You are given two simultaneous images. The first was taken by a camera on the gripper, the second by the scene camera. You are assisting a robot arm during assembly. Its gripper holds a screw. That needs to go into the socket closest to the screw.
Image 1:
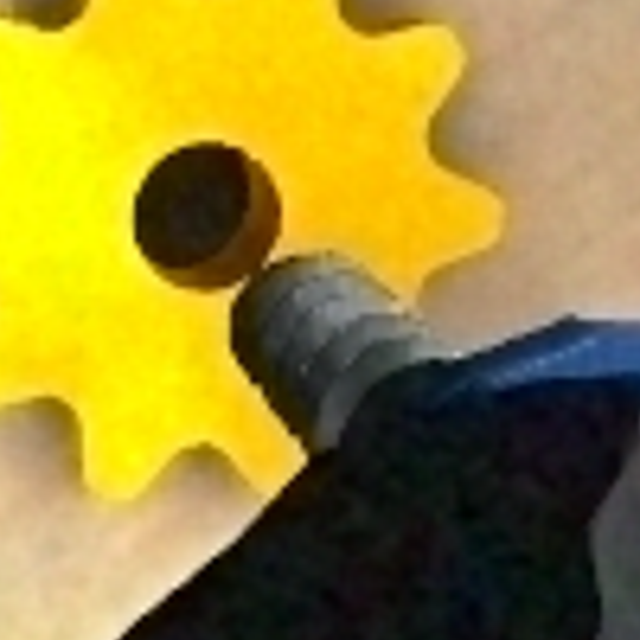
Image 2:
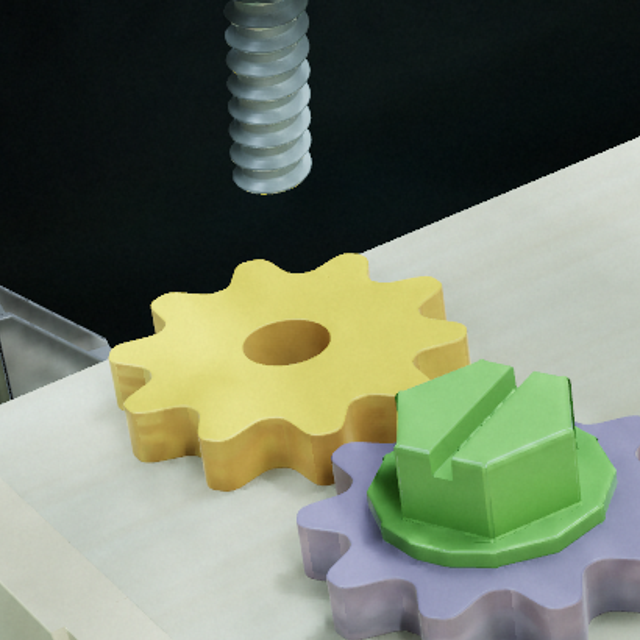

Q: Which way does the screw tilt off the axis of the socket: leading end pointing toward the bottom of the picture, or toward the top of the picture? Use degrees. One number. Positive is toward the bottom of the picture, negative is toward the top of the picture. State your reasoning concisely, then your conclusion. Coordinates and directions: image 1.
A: Leading end at (295, 321)
10 mm back along its center line: (342, 373)
If it were straight, that would be at (326, 353)
The difference has a component of 21.8 px toward the bottom of the picture
At about 14.2 px/mm, that's 21.8 / 14.2 = 1.5 mm
Its rear end leans asin(1.5 / 10) = 9° that way, so its leading end points toward the top of the picture
Answer: -9
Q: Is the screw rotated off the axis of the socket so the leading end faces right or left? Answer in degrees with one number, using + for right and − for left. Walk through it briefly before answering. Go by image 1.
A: Leading end at (295, 321)
10 mm back along its center line: (342, 373)
If it were straight, that would be at (326, 353)
The difference has a component of 17.8 px right
At about 14.32 px/mm, that's 17.8 / 14.32 = 1.2 mm
Its rear end leans asin(1.2 / 10) = 7° that way, so its leading end points left
Answer: -7
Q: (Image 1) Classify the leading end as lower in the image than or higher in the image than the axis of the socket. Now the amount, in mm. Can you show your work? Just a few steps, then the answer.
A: Leading end at (295, 321), socket at (207, 217)
Gap along the axis ≈ 29.3 mm
Pushed straight in, it lands at (226, 248)
Its miss has a component of 31.5 px toward the bottom of the picture
Scale that way ≈ 11.1 px/mm
Offset = 31.5 / 11.1 = 2.8 mm
Answer: 2.8 mm lower
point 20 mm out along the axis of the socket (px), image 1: (248, 260)
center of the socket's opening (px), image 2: (286, 341)
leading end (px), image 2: (270, 178)
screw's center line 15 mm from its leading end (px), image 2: (267, 92)
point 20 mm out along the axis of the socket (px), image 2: (268, 225)
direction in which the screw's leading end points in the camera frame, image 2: [-0.01, 0.76, 0.65]
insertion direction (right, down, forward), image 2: [0.11, 0.85, 0.52]
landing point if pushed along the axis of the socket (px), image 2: (296, 350)
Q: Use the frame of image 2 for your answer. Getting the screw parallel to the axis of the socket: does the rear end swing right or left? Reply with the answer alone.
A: left
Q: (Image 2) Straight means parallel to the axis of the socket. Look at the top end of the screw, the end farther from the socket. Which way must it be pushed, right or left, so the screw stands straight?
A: Left
